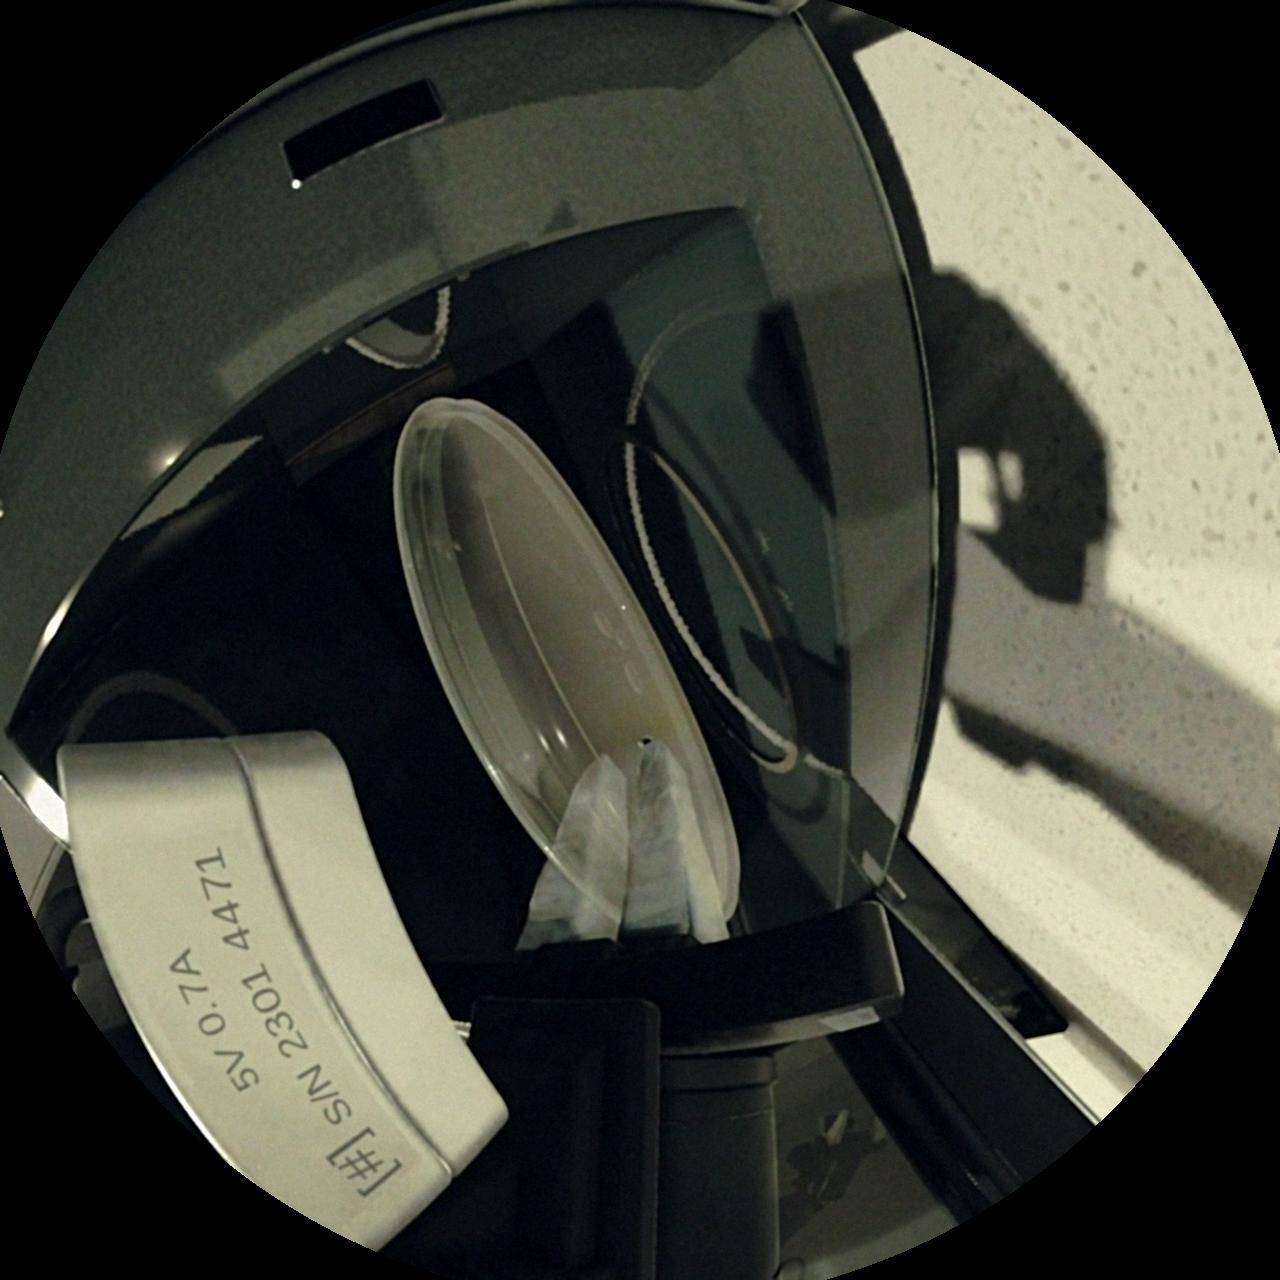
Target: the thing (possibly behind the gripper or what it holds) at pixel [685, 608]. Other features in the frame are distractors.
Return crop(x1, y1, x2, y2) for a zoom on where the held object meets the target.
crop(200, 290, 940, 1030)
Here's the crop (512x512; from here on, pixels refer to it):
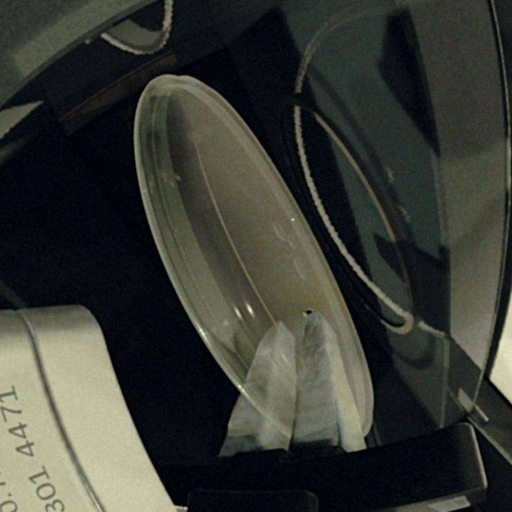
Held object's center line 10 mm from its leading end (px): (285, 249)
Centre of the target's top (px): (335, 220)
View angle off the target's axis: 77.5 degrees
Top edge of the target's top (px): (276, 112)
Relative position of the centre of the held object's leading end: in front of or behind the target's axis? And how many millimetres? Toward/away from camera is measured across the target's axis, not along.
Can't tell exactly from this view: probably between 7.0 mm in front and 8.0 mm behind. A closer look or another angle would help.
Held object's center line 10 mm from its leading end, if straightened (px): (285, 249)
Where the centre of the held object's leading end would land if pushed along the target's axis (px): (336, 222)
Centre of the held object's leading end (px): (297, 243)
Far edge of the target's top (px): (318, 229)
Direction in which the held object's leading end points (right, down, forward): [0.88, -0.45, -0.13]
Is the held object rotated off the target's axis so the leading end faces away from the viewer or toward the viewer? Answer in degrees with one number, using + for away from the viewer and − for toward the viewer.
-13.4
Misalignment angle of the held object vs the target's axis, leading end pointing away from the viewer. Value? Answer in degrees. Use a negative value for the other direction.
-13.4
